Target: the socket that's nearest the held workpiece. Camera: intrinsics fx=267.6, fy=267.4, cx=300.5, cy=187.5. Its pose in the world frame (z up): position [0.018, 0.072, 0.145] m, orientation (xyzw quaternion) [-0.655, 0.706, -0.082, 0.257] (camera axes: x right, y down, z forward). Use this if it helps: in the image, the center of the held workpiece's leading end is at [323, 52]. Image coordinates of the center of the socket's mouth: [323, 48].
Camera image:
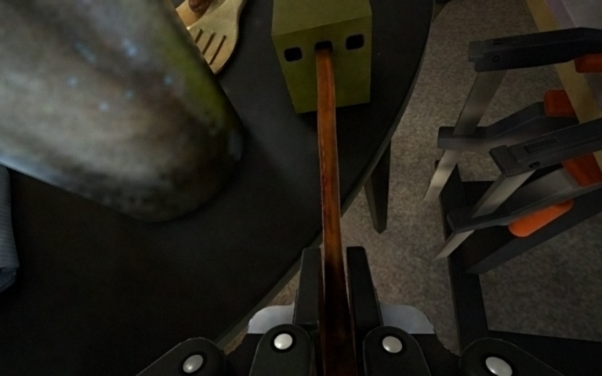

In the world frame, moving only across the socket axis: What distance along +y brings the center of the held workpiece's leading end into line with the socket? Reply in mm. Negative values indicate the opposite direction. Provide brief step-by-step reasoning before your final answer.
Move right ≈ 0.3 mm, along [0.00, -0.99, -0.11]
Move farther from the camera ≈ -2.1 mm, along [0.00, 0.11, -0.99]
y: 0.3 × -0.99 + -2.1 × 0.11 = -0.5 mm
Answer: -0.5

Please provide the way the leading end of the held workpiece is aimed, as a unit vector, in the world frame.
[1.00, -0.01, 0.01]

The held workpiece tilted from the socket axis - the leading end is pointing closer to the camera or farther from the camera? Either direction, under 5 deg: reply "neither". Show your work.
If it were straight, the held workpiece would be seen about 35° from end-on
It's seen about 36° from end-on
Its back end leans 36 - 35 = 1° farther from the camera, so its leading end points closer to the camera
Answer: neither

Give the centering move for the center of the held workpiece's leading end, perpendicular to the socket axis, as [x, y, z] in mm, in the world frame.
[0.0, -0.6, 2.0]

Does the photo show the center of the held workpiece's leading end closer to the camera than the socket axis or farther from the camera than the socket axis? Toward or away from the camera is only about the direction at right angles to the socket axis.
farther

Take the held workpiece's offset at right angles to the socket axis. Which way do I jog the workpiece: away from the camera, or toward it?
toward
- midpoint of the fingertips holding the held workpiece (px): [333, 267]
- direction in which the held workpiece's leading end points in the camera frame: [0.00, -0.89, 0.46]
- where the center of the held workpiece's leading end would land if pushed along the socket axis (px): [323, 51]
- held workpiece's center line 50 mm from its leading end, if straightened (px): [327, 111]
